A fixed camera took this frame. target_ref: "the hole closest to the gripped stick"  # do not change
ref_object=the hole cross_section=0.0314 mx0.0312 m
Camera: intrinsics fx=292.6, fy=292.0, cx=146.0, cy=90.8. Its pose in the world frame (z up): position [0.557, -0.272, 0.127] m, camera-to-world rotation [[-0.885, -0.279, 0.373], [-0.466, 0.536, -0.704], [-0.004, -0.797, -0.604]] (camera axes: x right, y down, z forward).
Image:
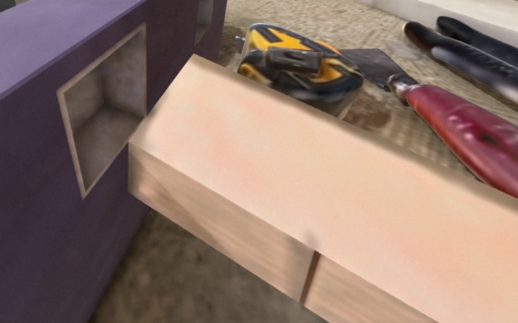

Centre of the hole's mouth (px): (114, 108)
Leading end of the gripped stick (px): (159, 126)
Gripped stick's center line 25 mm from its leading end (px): (262, 183)
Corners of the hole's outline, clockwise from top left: (63, 93), (143, 28), (144, 117), (85, 192)
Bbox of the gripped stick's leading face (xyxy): [127, 53, 193, 192]
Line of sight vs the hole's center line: 63.3°
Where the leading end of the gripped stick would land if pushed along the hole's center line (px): (111, 109)
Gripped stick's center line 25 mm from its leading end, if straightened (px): (271, 166)

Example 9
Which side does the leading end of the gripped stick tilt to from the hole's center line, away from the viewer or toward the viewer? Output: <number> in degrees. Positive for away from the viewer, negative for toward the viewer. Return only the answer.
-6.1

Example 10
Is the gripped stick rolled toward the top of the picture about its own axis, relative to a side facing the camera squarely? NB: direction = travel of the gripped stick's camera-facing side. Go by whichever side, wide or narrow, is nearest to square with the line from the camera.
Yes

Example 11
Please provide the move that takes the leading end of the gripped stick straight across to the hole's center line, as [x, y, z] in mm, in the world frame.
[0.0, -1.5, -0.9]

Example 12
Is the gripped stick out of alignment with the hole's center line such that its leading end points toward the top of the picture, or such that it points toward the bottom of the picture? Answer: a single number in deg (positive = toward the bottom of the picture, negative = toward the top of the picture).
-8.8

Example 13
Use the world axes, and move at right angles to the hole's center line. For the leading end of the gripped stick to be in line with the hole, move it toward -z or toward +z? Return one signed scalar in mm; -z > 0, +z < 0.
0.9

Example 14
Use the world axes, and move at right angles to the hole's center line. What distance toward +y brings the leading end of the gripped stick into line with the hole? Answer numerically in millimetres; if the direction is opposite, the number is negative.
-1.5

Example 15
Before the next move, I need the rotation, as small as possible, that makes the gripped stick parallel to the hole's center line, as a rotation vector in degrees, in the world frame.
[0, 10, 2]

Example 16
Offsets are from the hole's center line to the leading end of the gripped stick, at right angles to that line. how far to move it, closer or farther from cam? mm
farther, 1.7 mm

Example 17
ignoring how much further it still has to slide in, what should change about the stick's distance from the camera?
make it farther

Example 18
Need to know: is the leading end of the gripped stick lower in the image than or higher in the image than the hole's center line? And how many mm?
Lower, 0.4 mm

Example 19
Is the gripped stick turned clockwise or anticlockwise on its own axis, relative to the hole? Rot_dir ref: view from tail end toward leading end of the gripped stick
Anticlockwise
